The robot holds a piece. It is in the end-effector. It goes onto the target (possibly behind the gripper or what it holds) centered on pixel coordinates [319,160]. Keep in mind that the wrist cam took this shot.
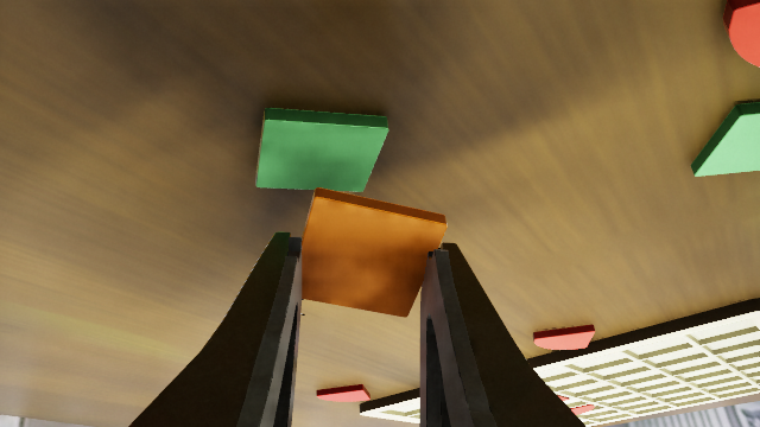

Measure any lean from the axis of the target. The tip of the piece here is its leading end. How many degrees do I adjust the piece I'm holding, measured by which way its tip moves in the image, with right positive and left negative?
-3.6°

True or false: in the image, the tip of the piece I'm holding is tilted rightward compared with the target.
True

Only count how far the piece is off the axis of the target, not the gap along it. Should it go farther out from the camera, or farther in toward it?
Farther out from the camera, 2.1 mm.

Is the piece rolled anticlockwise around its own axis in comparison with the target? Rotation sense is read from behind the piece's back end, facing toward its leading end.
no

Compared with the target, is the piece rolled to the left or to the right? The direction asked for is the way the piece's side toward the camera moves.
right

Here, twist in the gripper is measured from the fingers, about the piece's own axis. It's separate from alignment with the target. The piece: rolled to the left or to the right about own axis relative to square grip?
right

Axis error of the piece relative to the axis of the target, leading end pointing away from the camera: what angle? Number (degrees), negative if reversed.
24.8

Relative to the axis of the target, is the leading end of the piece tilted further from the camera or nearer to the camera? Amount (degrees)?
24.8° further

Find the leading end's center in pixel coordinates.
(364, 251)

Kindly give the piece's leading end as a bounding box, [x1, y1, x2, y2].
[288, 185, 446, 306]

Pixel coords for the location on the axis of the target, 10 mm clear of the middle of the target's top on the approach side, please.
(321, 200)

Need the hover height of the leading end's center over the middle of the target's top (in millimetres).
23.1

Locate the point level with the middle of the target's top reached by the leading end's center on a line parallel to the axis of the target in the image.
(355, 152)

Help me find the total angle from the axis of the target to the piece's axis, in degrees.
25.1
